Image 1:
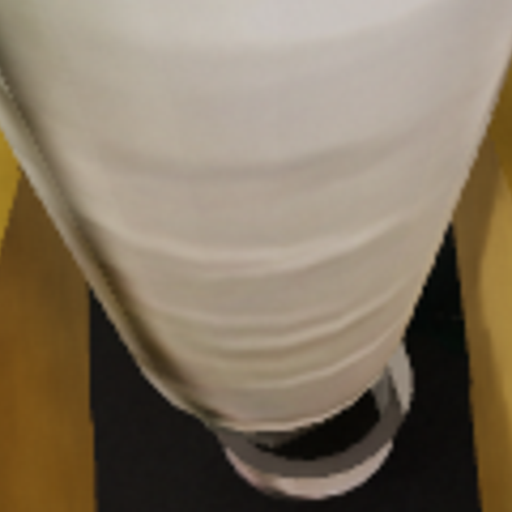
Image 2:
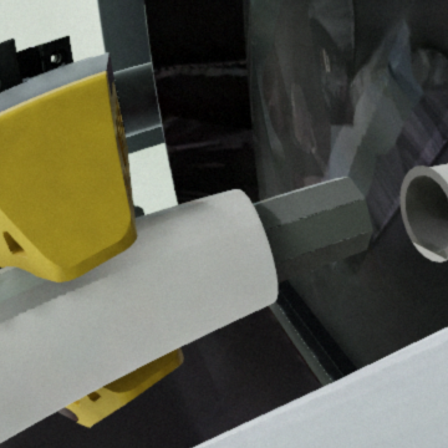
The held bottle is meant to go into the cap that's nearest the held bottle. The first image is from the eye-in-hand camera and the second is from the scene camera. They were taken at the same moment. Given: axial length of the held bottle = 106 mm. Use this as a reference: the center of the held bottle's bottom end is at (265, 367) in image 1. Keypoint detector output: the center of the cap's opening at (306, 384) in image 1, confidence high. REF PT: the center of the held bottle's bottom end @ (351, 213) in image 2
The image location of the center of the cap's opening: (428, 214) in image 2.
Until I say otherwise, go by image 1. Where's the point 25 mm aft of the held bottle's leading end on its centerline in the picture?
(262, 297)

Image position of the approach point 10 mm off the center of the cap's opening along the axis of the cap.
(305, 363)

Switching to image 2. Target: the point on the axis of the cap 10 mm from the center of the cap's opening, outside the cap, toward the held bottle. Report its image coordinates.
(393, 224)

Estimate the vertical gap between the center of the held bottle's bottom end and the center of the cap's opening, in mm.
19.2

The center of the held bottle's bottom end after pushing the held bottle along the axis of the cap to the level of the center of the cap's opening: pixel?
(423, 194)

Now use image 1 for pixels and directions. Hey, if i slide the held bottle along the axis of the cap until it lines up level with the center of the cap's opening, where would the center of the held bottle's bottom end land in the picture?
(270, 407)

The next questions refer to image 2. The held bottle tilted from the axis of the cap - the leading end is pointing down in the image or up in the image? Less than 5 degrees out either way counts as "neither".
neither

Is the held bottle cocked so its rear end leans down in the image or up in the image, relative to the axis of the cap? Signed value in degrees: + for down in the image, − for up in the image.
0.8

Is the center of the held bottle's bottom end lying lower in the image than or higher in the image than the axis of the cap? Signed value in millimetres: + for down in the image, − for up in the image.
-4.8

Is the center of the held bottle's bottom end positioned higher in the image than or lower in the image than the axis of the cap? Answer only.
higher

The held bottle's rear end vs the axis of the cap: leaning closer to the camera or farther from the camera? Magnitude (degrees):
0.5 degrees farther

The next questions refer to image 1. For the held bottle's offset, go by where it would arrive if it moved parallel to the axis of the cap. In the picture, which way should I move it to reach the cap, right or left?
right
